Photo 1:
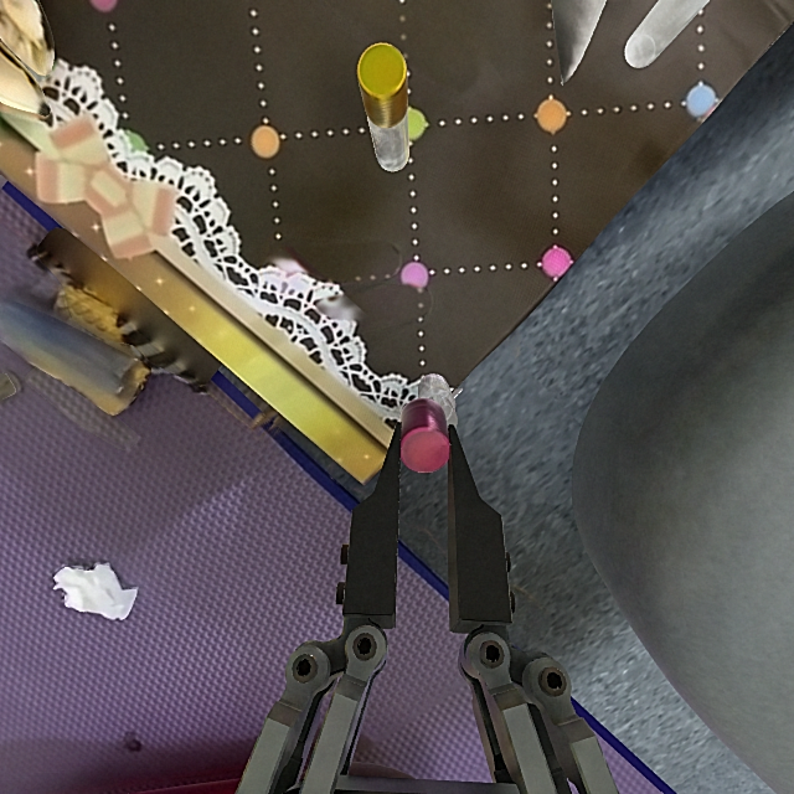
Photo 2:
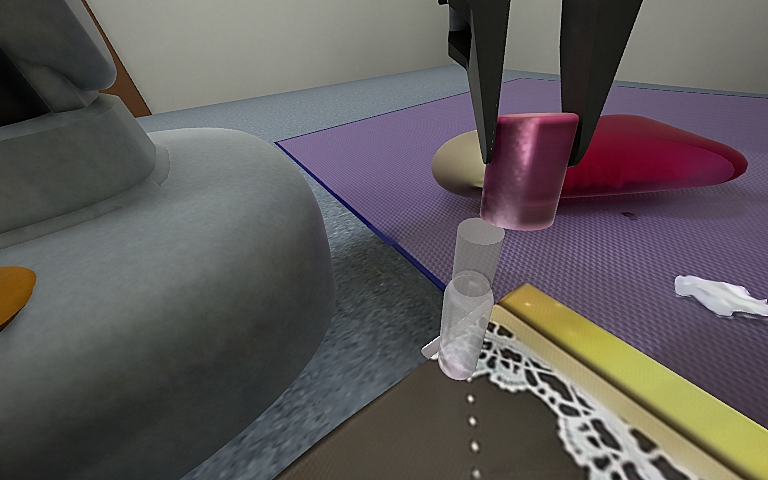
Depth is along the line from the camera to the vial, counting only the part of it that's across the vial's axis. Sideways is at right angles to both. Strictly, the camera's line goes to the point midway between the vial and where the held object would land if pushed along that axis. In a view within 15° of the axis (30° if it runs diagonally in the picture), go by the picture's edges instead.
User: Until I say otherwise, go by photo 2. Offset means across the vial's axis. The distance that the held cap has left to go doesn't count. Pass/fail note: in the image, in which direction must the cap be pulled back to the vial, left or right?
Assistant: Left
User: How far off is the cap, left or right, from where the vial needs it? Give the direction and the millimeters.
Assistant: 7.4 mm right
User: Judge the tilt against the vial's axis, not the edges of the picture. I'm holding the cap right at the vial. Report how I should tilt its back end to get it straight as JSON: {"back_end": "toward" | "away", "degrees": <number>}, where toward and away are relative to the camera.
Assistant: {"back_end": "toward", "degrees": 13}
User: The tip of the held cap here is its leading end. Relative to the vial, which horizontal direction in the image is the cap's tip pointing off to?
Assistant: Right
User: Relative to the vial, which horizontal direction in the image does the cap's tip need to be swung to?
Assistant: Left
